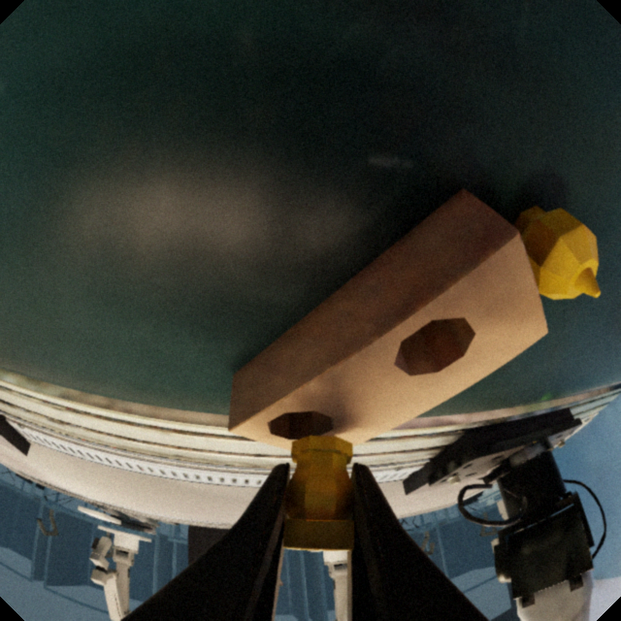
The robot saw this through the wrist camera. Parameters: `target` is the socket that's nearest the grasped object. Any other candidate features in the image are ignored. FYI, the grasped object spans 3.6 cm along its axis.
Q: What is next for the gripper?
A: Tilt the grasped object's rear end 7 deg right, pivoting on its leading end. Shift the grasped object 6.5 mm left and 3.5 mm toward the camera. Then push it straight in.
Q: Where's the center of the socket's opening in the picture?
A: (301, 426)
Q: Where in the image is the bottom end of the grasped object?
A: (322, 446)
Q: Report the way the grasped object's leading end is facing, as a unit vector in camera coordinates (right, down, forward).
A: [0.05, -0.67, 0.74]
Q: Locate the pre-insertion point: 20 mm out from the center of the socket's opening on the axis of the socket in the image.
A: (305, 482)
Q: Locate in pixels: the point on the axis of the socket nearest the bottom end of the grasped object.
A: (302, 444)
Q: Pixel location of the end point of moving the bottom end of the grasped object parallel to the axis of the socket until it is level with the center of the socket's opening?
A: (320, 429)
